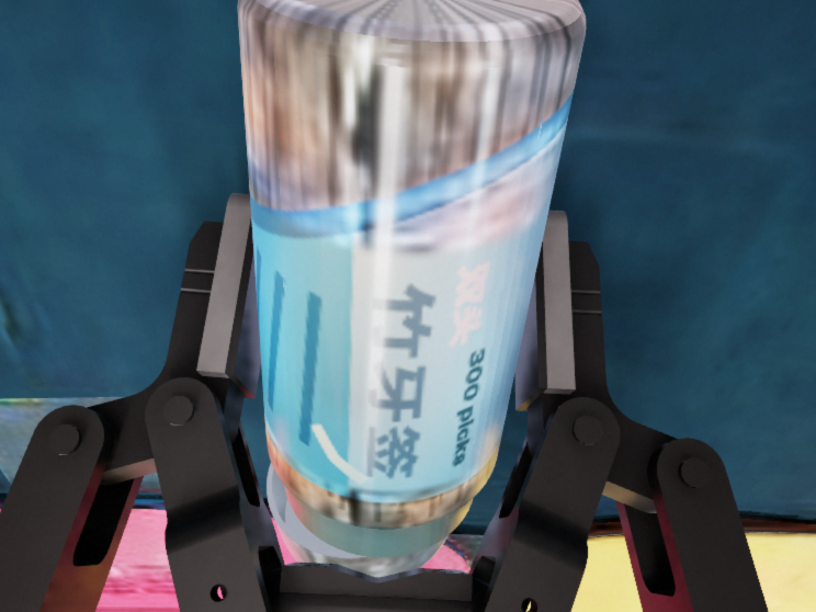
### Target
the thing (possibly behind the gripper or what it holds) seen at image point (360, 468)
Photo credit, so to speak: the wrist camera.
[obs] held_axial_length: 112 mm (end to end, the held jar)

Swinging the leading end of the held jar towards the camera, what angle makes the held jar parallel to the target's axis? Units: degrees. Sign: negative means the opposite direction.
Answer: -1

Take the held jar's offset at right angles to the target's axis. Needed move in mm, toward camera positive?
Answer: -10.0 mm

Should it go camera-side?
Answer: No.

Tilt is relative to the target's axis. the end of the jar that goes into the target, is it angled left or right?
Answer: left

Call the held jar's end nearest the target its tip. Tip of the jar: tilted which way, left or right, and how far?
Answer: 10° to the left

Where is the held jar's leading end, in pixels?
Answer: [380, 470]

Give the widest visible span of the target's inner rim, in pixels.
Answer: 182 px

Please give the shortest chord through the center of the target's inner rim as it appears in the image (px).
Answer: 149 px

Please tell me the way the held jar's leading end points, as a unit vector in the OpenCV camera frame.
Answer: [-0.07, 0.79, 0.61]

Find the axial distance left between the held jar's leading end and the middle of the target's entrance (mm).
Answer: 11.1 mm

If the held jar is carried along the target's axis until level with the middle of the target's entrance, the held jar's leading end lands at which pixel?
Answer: [386, 495]

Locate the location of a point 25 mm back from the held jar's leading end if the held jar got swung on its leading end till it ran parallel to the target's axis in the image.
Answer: [366, 404]
